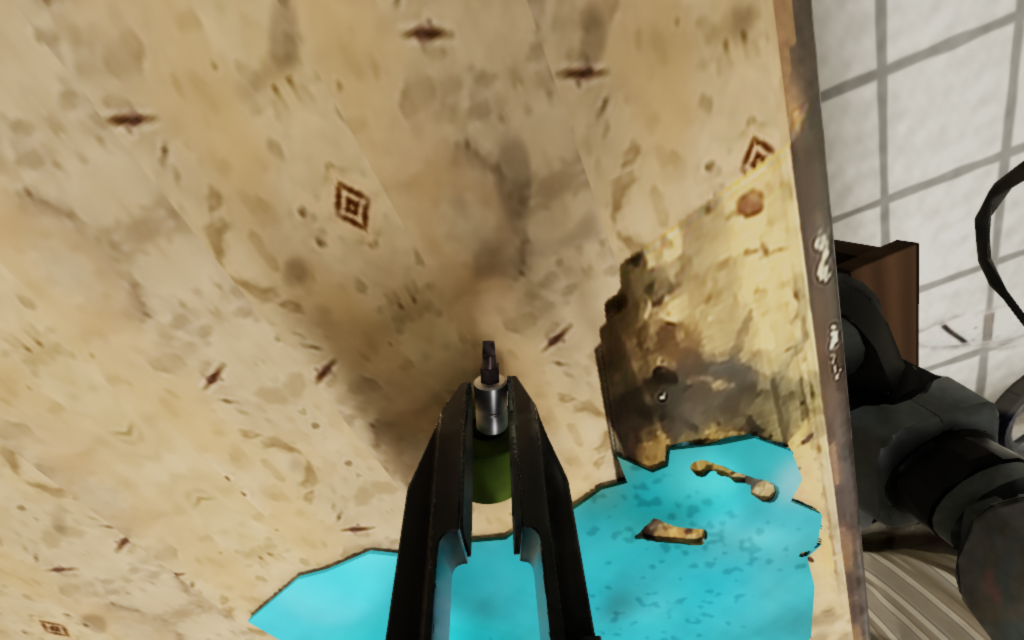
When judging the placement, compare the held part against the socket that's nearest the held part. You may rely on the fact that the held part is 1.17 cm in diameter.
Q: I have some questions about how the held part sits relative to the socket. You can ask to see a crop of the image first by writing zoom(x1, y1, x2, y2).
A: zoom(430, 320, 630, 520)
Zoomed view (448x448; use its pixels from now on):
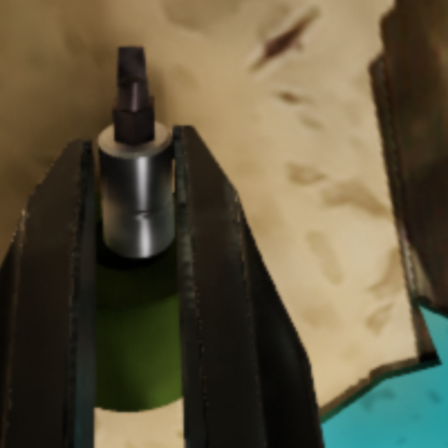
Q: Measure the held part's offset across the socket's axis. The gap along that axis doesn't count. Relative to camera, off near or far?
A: Near
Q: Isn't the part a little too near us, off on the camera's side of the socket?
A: Yes
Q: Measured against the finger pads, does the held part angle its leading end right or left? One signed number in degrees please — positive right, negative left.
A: 0
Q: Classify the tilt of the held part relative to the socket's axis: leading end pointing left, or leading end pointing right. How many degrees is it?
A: 0°
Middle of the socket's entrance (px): (129, 239)
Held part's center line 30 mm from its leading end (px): (132, 76)
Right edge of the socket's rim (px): (173, 236)
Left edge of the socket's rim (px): (84, 243)
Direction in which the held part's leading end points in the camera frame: [0.02, 0.93, 0.35]
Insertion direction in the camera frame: [0.02, 0.93, 0.37]
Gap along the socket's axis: 3 mm
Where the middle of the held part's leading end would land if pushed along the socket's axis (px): (140, 250)
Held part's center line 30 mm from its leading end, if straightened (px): (131, 77)
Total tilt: 1°
